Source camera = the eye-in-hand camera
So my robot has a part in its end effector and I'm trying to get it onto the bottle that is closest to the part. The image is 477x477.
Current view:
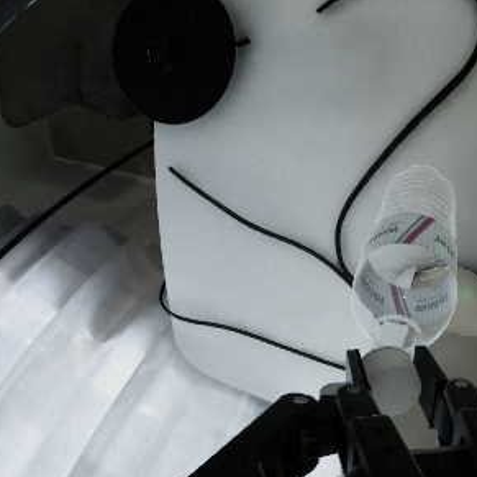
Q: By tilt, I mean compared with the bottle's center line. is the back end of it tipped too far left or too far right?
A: right
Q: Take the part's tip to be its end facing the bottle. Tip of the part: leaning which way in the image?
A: Left
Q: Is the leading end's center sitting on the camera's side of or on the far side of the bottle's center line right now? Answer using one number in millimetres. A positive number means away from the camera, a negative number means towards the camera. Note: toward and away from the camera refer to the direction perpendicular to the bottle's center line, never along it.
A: -2.8
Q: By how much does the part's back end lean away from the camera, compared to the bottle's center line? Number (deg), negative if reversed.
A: -22
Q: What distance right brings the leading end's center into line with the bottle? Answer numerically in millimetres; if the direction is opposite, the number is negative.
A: 1.2
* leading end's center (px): [385, 370]
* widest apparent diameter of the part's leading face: 58 px
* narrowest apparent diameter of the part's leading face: 47 px
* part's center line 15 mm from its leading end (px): [390, 389]
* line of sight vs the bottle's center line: 51°
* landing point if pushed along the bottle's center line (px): [388, 355]
